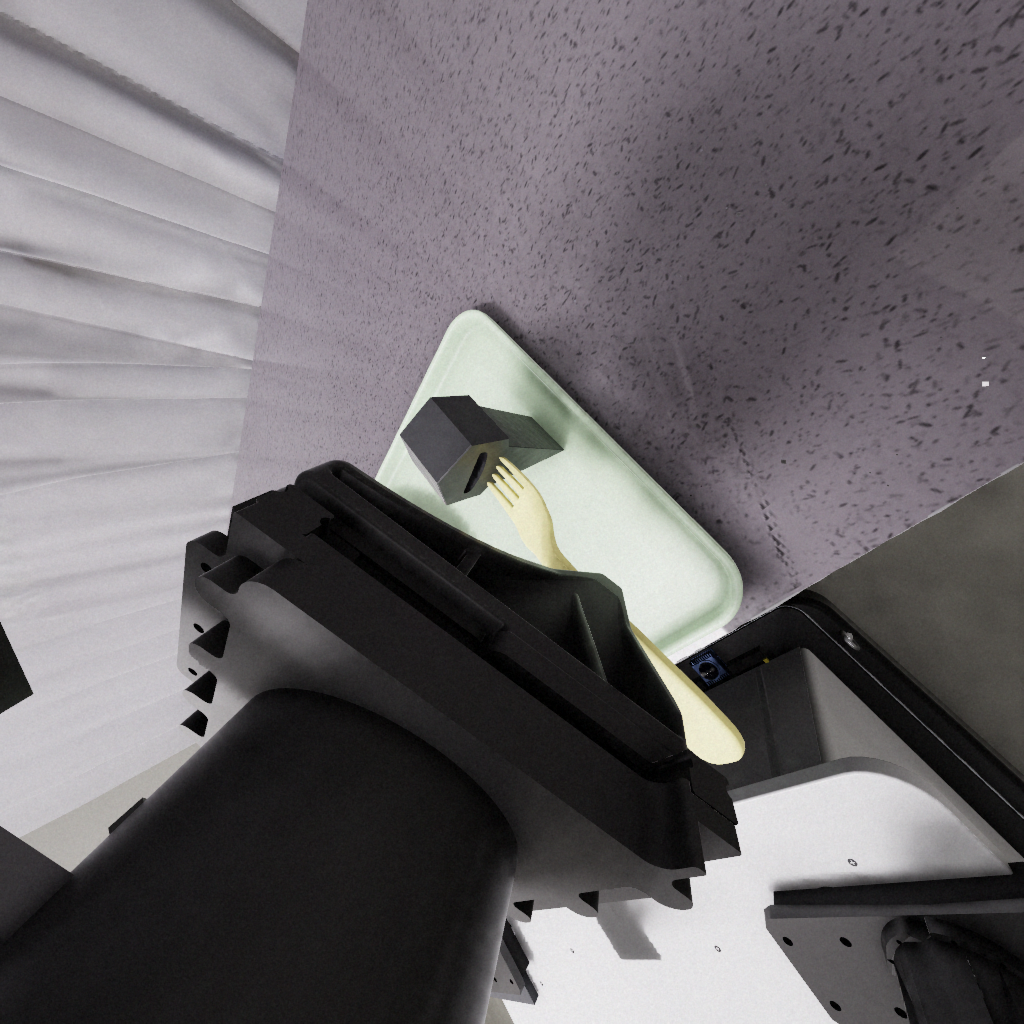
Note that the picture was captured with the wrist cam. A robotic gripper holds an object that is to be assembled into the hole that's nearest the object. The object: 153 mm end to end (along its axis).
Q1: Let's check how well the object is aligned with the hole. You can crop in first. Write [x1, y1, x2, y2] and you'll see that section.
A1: [440, 430, 620, 610]
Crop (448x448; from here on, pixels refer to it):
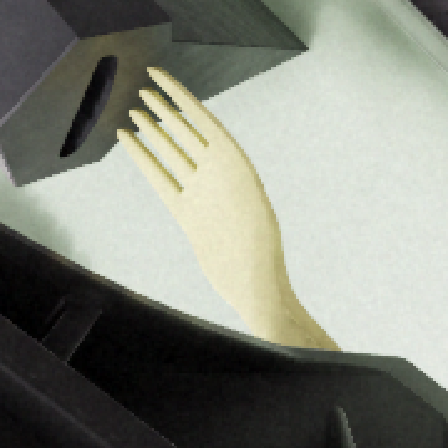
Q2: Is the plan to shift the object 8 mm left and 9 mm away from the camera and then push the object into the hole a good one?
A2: No. That move goes the wrong way. Shift the object 8 mm left and 9 mm toward the camera. Then push it straight in.
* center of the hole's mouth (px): [91, 107]
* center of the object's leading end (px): [137, 99]
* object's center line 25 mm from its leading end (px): [211, 183]
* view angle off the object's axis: 64 deg
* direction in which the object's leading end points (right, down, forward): [-0.62, -0.72, 0.33]
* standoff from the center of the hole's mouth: 1 mm
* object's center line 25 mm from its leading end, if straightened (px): [210, 184]
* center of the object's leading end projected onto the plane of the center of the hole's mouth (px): [135, 97]
